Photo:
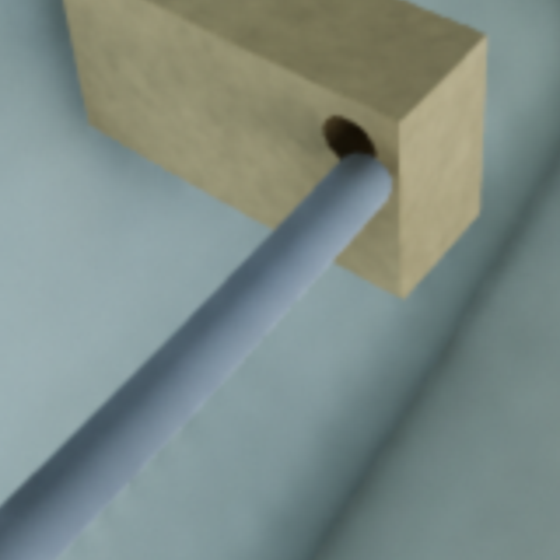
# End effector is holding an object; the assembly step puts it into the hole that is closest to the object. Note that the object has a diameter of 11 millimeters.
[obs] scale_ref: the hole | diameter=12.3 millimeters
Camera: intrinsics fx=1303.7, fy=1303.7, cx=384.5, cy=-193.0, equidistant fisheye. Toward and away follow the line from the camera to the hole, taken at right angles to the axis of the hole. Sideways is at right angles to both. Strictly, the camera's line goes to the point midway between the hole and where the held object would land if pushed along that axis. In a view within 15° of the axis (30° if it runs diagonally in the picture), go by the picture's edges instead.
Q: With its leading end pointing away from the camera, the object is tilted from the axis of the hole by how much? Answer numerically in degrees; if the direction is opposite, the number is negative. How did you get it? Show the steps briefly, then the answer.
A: If it were straight, the object would be seen about 56° from end-on
It's seen about 51° from end-on
Its tail end leans 56 - 51 = 5° nearer to the camera, so its leading end points further from the camera
Final answer: 5

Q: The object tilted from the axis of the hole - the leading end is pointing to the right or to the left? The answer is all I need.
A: left

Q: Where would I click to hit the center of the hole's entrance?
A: (349, 143)

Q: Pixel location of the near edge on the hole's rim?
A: (362, 129)

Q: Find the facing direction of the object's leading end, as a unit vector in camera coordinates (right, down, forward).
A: [0.51, -0.38, 0.77]

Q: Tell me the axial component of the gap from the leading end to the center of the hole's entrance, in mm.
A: 1.7

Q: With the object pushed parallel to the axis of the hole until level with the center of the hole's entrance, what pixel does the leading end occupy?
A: (375, 167)
